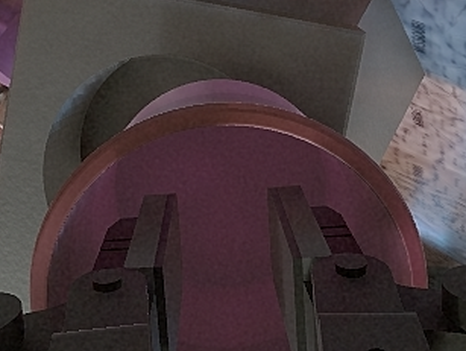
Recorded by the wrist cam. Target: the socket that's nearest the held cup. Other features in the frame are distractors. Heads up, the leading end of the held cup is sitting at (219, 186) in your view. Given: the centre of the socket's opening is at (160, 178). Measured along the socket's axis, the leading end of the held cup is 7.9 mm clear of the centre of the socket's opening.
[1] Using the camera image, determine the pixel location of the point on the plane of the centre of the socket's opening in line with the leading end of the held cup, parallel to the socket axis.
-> (223, 178)

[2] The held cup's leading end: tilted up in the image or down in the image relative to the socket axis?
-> Up

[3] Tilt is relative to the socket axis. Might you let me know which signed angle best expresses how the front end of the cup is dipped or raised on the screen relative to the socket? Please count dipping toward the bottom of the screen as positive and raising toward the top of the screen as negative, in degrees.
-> -7°

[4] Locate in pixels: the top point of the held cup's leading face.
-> (220, 78)

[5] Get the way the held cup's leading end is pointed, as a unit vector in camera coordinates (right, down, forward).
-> [0.01, -0.17, 0.99]

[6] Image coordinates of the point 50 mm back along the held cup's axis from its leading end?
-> (227, 291)

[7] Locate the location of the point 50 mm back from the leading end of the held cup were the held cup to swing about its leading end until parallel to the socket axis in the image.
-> (185, 258)

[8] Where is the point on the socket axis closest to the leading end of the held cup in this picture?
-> (154, 185)

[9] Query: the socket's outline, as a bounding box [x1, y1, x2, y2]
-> [43, 54, 285, 299]
